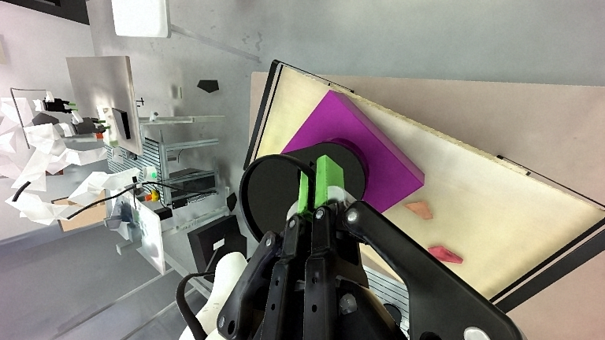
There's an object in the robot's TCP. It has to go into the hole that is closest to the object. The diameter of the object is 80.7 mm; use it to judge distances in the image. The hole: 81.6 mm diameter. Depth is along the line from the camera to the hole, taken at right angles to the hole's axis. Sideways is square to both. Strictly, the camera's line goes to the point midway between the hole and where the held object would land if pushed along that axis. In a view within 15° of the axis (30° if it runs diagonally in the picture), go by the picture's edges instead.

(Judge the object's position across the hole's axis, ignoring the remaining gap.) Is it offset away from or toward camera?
Toward

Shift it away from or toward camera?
Away

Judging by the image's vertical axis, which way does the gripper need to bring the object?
Up

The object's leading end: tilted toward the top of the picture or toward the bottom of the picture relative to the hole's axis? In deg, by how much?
Up, 1 degree

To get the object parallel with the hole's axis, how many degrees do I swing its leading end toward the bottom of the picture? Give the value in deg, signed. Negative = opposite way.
1
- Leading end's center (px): (331, 177)
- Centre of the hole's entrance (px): (335, 170)
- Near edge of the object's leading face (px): (363, 159)
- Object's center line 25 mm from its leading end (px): (321, 183)
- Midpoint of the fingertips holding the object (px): (323, 169)
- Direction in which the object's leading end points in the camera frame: [0.51, -0.21, 0.83]

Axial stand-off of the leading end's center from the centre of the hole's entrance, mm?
Hard to tell from this far: probably 15 to 41 mm. A closer look would help.
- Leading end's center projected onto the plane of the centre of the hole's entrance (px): (341, 171)
